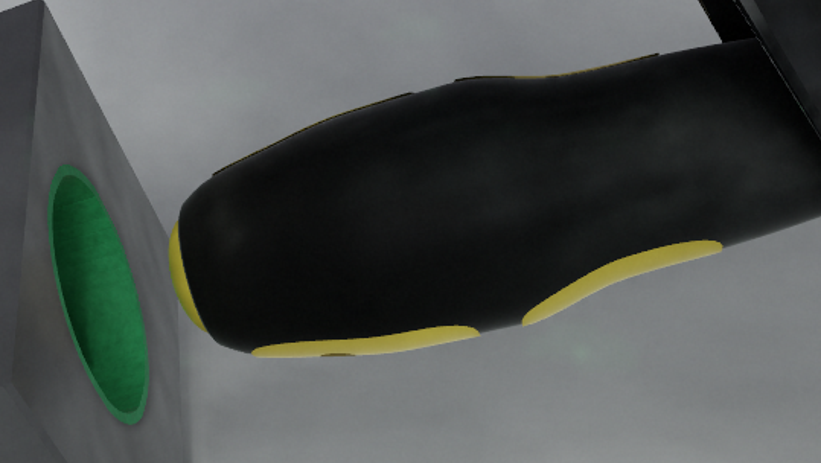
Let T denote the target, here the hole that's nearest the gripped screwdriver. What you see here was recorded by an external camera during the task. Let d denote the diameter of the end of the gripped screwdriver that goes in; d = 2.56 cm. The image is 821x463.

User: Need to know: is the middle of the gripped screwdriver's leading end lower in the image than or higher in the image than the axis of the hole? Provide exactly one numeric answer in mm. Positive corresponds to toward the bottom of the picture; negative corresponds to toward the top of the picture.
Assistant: 0.8
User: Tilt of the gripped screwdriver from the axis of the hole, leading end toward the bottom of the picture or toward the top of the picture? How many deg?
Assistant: 0.6 degrees up
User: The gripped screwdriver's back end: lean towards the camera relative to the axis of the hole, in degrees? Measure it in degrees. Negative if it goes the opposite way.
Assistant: -0.3
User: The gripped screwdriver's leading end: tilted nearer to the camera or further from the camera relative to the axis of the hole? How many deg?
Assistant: 0.3 degrees nearer
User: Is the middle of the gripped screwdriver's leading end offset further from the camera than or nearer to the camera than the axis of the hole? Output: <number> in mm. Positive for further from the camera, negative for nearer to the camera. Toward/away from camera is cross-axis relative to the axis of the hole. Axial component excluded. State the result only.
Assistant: 2.5
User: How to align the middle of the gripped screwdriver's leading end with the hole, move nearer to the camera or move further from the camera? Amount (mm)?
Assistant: 2.5 mm nearer
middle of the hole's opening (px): (101, 292)
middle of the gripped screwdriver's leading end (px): (175, 280)
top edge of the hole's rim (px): (69, 174)
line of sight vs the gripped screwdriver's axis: 76.9 degrees
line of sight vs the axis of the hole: 73.3 degrees
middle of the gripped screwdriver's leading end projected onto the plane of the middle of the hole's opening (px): (109, 297)
